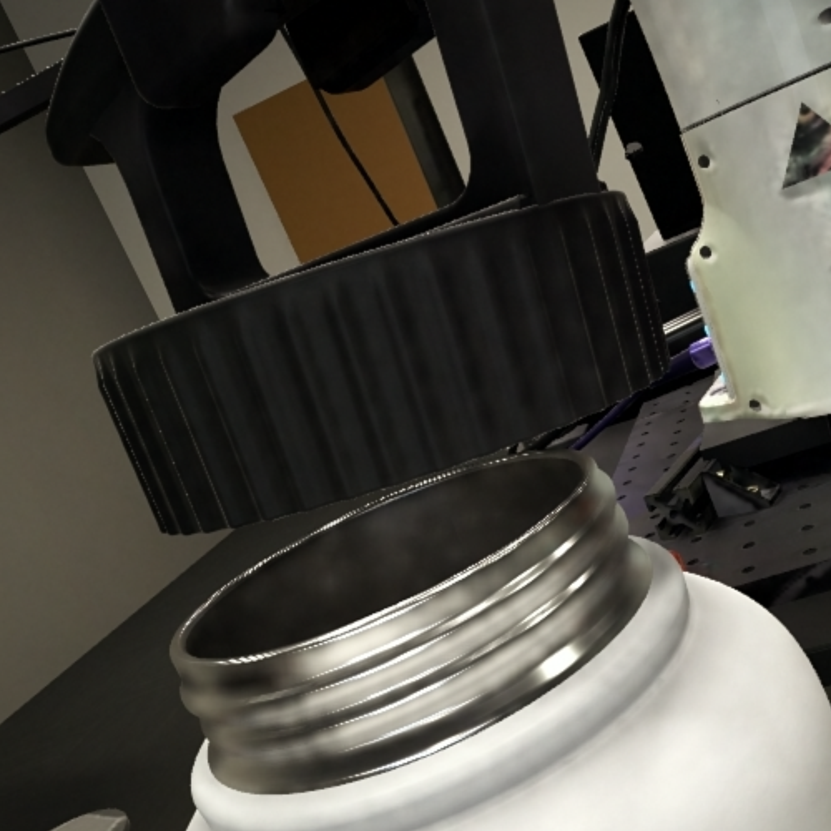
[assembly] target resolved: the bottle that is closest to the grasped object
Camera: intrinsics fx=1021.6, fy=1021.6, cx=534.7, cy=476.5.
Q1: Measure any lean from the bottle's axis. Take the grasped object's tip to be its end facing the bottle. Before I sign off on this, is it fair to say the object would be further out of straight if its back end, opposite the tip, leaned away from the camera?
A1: Yes

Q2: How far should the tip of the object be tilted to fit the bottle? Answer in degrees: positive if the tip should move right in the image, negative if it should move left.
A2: +5°

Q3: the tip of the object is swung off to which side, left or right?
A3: left

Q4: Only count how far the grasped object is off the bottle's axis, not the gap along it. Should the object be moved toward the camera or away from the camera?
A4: toward the camera

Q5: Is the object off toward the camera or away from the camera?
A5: away from the camera

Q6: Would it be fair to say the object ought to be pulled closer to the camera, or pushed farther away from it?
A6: pulled

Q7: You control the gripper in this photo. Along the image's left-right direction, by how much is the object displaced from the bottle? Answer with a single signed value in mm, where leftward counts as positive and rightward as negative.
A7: -10 mm

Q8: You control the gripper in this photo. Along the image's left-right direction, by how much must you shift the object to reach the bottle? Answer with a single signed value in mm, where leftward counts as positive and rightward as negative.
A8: +10 mm
